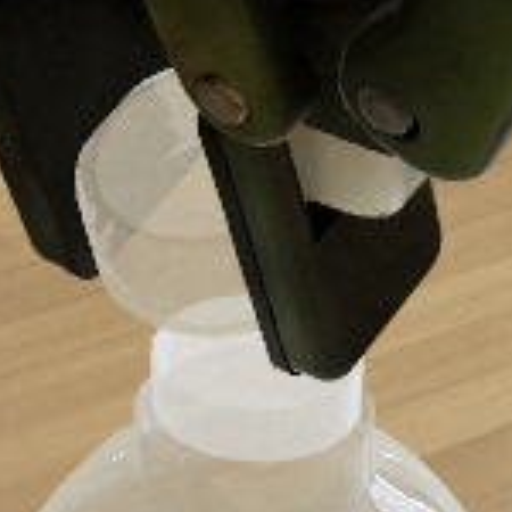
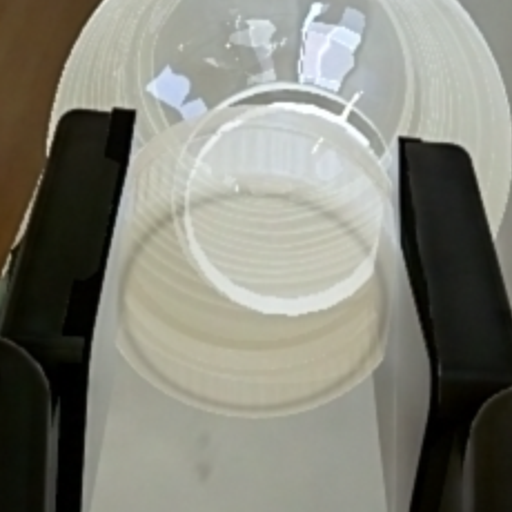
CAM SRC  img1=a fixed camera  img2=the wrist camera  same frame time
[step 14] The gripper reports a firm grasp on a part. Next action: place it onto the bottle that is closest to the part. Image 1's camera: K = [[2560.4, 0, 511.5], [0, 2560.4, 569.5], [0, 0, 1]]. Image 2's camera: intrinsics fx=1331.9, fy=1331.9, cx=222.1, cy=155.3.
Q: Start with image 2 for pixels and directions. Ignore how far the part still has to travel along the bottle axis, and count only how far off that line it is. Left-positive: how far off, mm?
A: 3.6 mm
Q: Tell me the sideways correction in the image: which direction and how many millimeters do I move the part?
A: Right, 3.6 mm
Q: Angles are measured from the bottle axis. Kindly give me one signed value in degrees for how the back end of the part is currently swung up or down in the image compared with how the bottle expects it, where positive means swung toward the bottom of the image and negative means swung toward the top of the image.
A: +22°
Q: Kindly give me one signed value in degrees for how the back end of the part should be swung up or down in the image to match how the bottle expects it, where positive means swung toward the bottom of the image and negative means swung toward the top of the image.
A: -22°
